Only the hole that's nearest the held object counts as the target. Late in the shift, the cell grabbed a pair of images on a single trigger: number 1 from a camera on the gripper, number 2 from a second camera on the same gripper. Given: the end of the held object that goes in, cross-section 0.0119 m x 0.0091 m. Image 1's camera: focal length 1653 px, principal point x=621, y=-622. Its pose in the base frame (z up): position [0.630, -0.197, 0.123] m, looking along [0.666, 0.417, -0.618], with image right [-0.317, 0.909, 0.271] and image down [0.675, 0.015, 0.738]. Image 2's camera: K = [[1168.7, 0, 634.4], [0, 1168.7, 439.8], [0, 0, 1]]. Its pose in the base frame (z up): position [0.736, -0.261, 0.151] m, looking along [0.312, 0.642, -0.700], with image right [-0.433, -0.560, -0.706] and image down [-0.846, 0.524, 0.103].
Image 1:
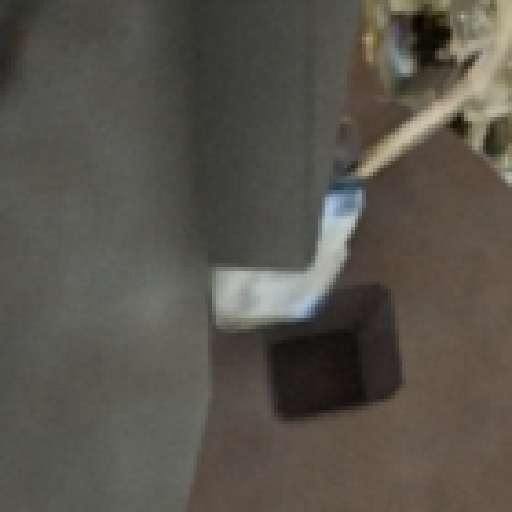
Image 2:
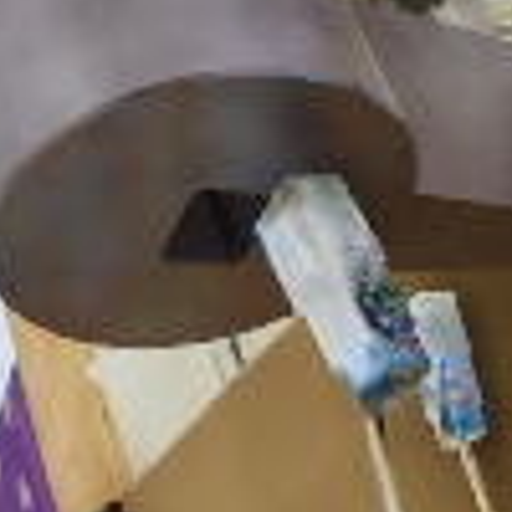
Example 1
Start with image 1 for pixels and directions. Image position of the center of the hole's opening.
x=333, y=349
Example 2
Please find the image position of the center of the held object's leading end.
x=265, y=281
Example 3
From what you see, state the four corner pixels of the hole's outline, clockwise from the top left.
x=260, y=302, x=390, y=279, x=406, y=396, x=272, y=425
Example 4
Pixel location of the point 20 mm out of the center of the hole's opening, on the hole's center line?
x=373, y=292
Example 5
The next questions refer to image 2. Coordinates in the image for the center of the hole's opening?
x=219, y=228
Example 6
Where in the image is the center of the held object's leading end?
x=295, y=202
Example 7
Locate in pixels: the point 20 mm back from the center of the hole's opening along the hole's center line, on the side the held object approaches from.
x=272, y=358
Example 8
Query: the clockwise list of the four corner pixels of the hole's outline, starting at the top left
x=195, y=188, x=282, y=194, x=240, y=264, x=155, y=262
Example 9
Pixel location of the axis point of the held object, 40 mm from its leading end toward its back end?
x=443, y=459
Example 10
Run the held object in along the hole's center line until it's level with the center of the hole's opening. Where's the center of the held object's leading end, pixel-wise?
x=293, y=198
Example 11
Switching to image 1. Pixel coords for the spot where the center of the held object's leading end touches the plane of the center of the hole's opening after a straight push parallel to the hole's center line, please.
x=264, y=283
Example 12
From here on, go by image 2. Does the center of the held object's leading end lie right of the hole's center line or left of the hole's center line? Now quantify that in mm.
right, 10.0 mm
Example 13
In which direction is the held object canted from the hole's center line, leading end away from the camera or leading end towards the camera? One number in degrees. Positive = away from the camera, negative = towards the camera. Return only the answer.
-2.0
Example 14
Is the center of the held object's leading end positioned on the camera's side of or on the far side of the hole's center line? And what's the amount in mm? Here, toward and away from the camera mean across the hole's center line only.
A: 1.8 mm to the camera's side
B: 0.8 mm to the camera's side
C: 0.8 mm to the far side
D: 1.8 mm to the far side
B
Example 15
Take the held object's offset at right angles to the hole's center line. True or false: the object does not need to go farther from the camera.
False
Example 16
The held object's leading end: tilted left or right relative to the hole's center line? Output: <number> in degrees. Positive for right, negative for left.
-5.5
